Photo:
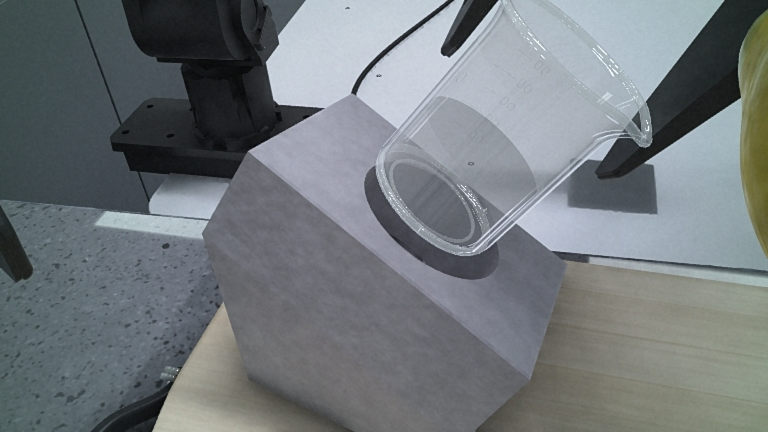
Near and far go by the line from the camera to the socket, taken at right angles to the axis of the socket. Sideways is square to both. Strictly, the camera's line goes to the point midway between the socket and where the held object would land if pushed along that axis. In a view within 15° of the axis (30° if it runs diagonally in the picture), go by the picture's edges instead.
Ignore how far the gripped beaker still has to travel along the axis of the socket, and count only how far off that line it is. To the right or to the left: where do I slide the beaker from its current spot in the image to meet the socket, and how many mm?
To the right, 3 mm
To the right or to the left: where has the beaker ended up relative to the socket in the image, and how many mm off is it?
To the left, 3 mm
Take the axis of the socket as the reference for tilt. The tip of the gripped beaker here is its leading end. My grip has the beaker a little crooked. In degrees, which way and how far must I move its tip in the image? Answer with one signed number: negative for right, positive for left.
-6°
